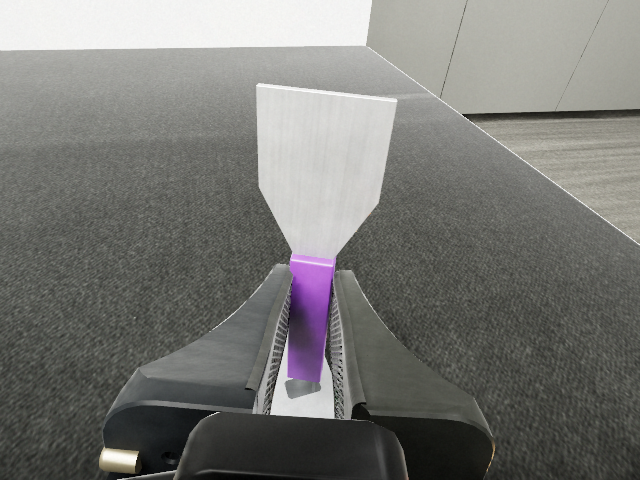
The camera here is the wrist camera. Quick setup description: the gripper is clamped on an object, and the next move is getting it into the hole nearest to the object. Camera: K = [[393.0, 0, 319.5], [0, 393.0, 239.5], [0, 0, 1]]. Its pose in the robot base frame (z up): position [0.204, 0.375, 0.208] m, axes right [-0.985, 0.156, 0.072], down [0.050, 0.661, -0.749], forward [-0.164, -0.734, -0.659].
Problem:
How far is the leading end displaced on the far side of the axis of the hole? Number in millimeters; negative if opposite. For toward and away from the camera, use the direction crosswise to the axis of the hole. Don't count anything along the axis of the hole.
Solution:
0
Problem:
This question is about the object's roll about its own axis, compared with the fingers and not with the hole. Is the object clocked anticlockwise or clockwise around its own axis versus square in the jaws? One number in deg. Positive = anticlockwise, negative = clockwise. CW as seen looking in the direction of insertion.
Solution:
-6
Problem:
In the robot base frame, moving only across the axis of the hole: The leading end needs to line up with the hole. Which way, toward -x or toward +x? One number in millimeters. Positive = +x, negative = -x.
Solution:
0
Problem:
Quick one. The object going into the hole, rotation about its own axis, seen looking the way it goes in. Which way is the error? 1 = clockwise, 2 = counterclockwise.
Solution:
1
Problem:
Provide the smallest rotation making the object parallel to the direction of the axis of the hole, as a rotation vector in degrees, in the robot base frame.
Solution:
[-5, 1, 0]
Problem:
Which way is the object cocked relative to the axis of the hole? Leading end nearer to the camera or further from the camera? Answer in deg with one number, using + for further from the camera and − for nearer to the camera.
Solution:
-5
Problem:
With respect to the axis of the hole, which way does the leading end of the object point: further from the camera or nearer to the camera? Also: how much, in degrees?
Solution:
5° nearer
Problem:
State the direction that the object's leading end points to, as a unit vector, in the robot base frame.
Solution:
[0.01, 0.08, -1.00]
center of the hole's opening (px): (302, 385)
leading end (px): (304, 373)
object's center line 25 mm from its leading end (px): (307, 332)
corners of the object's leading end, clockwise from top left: (289, 362), (322, 367), (320, 384), (285, 378)
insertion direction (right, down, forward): [-0.07, 0.75, 0.66]
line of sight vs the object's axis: 35°
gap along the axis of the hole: 11 mm
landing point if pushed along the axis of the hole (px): (303, 386)
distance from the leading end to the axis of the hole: 0 mm
